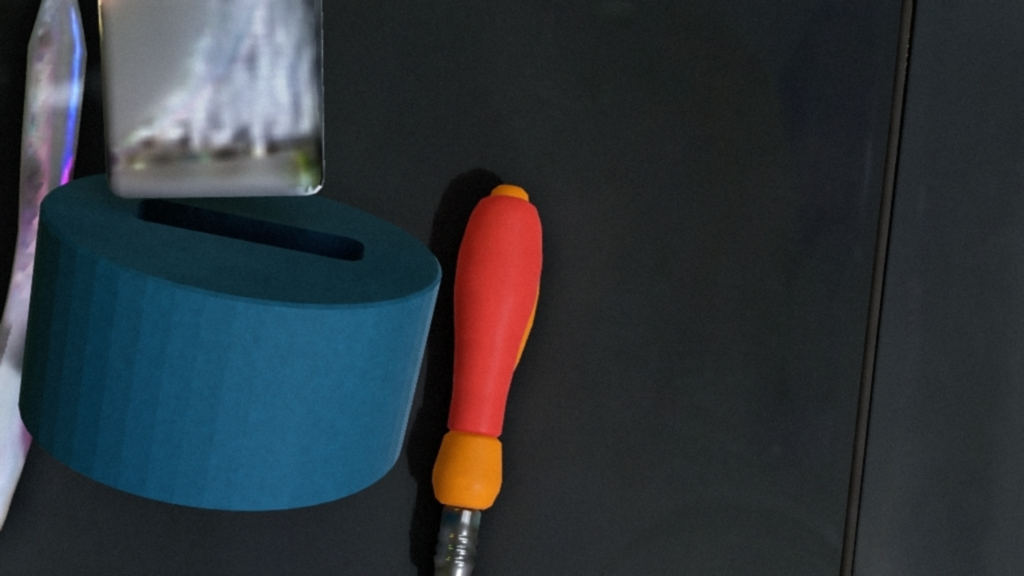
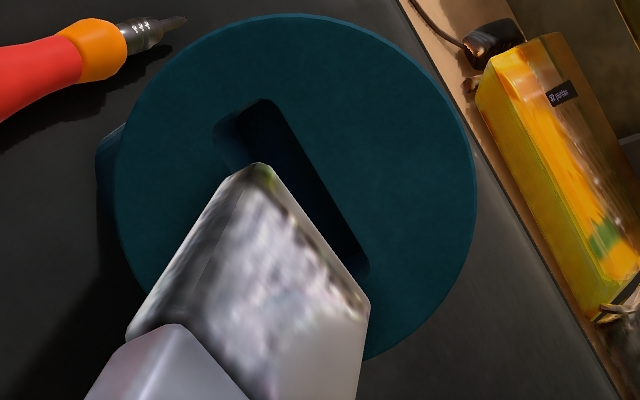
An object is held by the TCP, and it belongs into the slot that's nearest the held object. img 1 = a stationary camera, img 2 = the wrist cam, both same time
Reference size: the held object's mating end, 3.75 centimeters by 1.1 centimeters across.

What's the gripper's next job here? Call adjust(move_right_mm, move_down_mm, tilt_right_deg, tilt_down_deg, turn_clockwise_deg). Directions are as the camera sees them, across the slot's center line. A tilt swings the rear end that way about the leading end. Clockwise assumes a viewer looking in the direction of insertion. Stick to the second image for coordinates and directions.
adjust(-2.3, -6.7, 6, -18, 1)
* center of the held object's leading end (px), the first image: [218, 197]
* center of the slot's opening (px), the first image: [252, 229]
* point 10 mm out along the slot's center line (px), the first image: [261, 176]
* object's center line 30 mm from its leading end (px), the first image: [212, 26]
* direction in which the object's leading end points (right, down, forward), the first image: [0.01, 1.00, 0.08]
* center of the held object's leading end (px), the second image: [301, 242]
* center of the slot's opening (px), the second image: [291, 202]
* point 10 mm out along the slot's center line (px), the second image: [286, 213]
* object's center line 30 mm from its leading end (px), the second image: [264, 348]
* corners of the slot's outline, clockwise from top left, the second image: [204, 128], [268, 90], [377, 274], [314, 308]
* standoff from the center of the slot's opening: 4.2 mm
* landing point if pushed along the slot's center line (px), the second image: [303, 236]
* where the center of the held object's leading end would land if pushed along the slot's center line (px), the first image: [214, 219]
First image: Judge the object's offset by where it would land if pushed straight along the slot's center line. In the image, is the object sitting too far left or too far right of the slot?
Left
